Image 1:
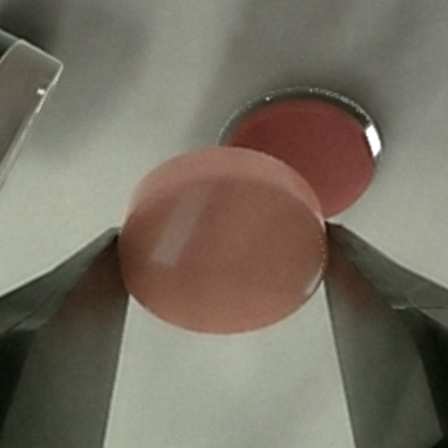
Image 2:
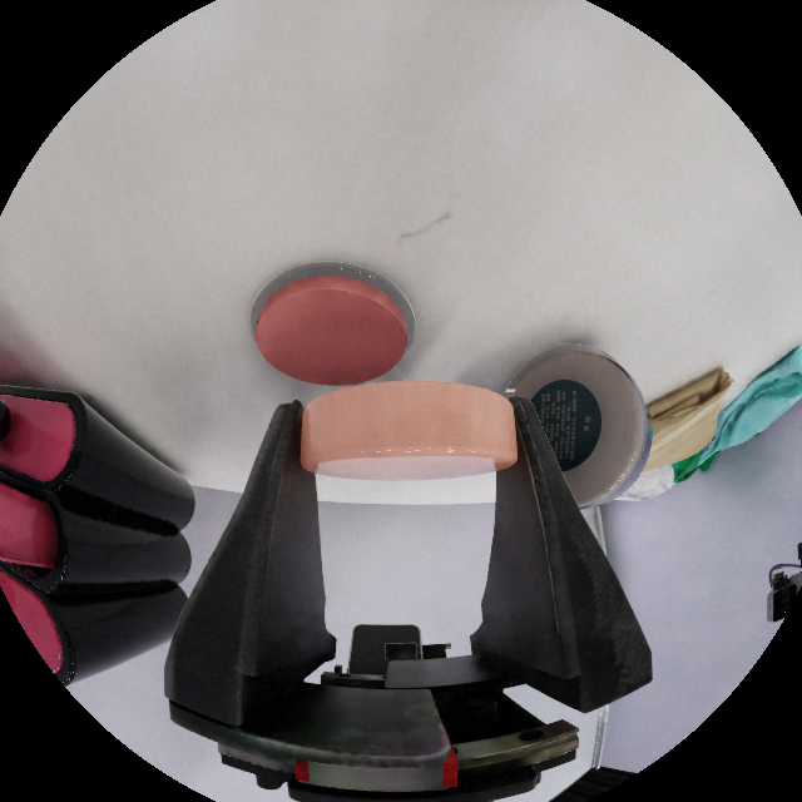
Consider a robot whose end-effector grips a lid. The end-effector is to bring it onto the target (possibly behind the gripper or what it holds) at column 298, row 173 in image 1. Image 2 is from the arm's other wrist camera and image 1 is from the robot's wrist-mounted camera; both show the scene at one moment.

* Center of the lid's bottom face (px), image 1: (223, 232)
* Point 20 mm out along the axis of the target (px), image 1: (302, 218)
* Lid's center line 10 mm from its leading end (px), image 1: (223, 256)
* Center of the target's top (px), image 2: (330, 347)
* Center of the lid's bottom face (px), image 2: (408, 421)
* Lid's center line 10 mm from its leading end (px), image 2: (409, 458)
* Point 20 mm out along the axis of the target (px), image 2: (325, 404)
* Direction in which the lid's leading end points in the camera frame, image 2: [-0.01, -0.94, 0.34]
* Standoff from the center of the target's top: 0.026 m
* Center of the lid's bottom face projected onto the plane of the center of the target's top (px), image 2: (402, 345)
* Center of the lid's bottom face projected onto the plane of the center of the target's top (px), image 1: (227, 171)
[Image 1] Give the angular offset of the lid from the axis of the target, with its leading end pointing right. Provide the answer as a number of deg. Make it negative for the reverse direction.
-2.5
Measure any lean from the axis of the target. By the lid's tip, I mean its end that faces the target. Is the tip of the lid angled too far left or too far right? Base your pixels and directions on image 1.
Too far left
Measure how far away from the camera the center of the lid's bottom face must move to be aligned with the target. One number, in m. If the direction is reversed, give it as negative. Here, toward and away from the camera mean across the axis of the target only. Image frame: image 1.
0.002
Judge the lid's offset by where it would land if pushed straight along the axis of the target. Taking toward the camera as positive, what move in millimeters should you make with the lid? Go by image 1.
-2 mm
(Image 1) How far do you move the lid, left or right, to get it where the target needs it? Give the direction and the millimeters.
23 mm right
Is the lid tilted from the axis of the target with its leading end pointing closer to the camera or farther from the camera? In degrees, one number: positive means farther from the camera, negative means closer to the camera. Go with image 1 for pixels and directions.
8.1
